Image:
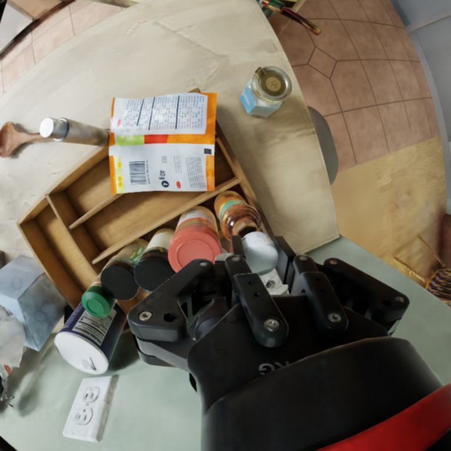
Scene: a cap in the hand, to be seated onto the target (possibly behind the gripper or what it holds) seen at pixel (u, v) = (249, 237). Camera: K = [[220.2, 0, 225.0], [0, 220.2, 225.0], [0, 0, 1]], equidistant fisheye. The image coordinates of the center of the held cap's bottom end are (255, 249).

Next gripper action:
Swing the cap's back end 4° to the right, pivoting on its leading end. Shift the cap 1.3 mm to the left and 3.2 mm toward the top of the picture. Then slide it straight on.

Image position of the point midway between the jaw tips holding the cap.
(256, 247)

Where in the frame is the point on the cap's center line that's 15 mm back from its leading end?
(259, 256)

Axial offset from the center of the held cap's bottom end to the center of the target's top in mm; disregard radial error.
18.7 mm

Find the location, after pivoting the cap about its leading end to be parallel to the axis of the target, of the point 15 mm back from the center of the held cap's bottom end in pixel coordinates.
(260, 256)

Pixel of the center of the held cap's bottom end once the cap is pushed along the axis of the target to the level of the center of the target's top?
(250, 241)
